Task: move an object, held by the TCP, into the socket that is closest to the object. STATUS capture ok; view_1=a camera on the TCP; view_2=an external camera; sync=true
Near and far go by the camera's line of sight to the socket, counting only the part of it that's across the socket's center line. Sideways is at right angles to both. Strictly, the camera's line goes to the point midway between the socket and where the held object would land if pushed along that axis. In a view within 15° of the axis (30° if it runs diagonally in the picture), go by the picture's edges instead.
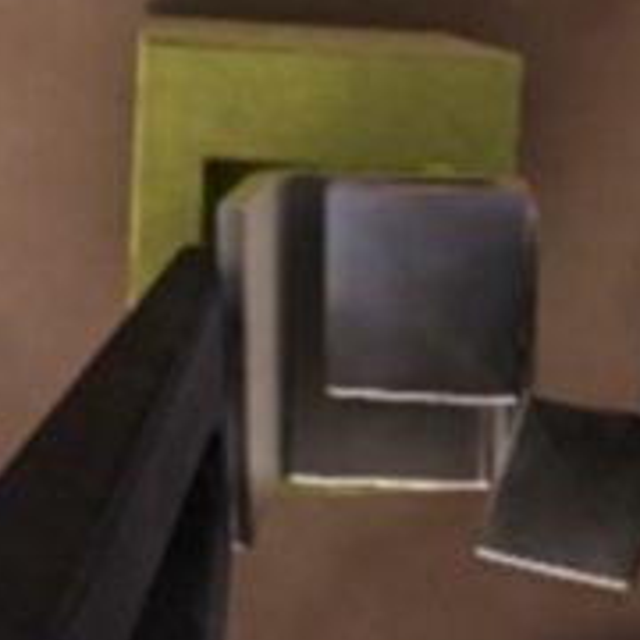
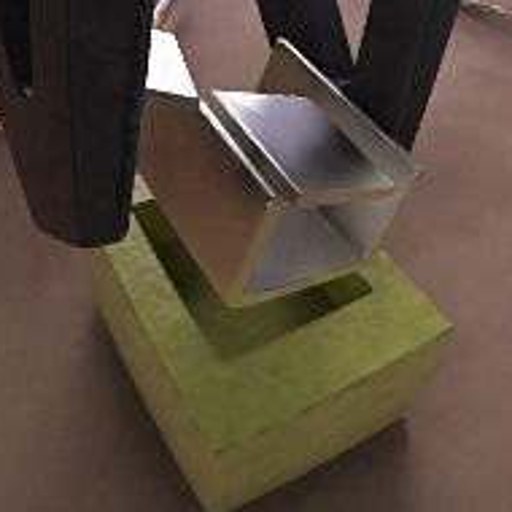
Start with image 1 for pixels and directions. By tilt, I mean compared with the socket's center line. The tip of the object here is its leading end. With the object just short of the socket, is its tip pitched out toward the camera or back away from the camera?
Back away from the camera
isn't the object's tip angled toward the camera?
no
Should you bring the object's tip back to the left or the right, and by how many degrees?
The left, 13°
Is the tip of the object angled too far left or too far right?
Too far right
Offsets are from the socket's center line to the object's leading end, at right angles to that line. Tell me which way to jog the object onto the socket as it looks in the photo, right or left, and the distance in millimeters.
Left, 4.5 millimeters
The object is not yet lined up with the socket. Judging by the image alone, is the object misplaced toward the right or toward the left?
Toward the right
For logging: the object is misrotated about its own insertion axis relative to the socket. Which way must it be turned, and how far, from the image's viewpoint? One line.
clockwise 3 degrees
